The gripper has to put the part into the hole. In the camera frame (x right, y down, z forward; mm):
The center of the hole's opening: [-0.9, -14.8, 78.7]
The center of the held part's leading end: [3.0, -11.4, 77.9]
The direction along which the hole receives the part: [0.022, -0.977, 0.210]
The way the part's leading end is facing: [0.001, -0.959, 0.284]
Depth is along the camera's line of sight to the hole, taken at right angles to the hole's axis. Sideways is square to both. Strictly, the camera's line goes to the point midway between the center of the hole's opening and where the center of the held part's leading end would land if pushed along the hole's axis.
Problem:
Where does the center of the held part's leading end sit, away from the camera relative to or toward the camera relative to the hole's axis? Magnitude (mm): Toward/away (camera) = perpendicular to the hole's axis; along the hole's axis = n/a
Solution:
0 mm
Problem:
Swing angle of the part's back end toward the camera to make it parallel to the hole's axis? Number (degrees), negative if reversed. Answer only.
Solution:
-4
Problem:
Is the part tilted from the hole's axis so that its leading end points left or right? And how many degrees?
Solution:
Left, 1°
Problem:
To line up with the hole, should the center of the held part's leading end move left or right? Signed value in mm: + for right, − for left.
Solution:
-4
